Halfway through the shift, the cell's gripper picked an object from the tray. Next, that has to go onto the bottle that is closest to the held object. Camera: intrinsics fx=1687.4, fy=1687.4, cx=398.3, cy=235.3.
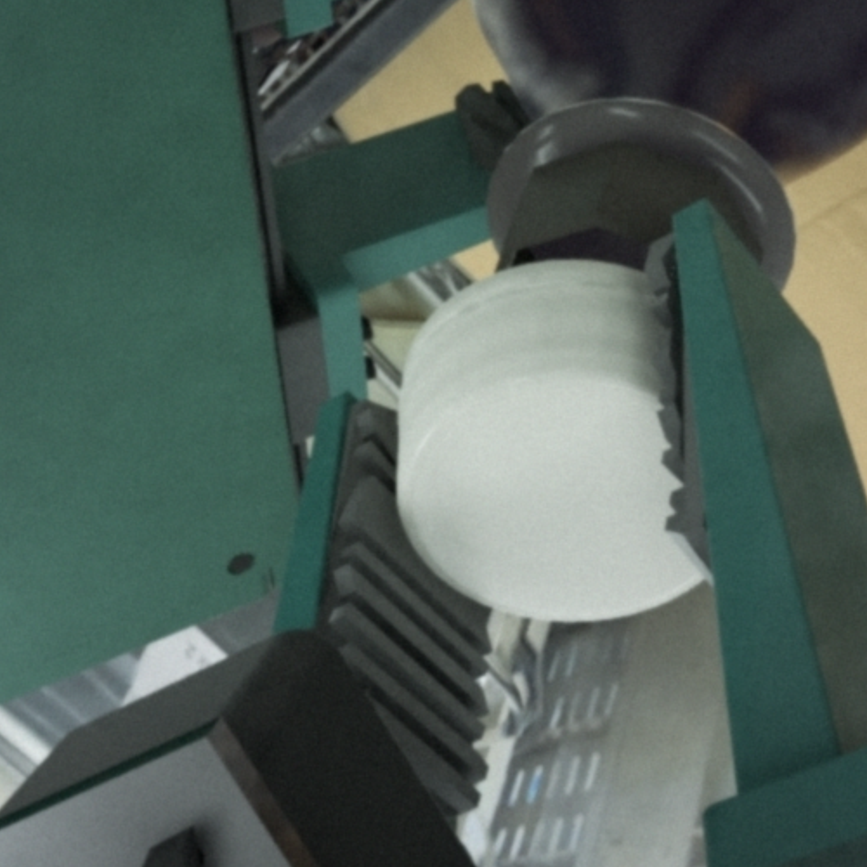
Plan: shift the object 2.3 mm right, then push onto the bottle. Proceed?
Not yet. Swing the object's rear end 13.9 degrees left and 6.8 degrees to the far side, pivoting on its leading end. Then make that move, and guide it straight on.
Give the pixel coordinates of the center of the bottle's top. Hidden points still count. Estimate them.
(609, 323)
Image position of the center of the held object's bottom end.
(567, 387)
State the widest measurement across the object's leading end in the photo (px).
331 px
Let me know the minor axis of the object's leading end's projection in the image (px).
247 px
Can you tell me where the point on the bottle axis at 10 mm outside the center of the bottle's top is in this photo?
(590, 381)
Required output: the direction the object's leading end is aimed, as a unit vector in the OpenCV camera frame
[0.05, -0.59, 0.80]
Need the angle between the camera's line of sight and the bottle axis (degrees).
43.8 degrees
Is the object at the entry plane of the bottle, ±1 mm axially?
no
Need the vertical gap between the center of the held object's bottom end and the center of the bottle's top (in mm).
12.2 mm
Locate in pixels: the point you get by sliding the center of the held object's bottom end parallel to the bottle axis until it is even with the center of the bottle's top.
(591, 316)
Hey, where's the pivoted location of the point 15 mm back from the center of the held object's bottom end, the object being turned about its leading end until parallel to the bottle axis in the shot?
(534, 485)
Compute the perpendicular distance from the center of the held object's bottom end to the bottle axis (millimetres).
2.3 mm
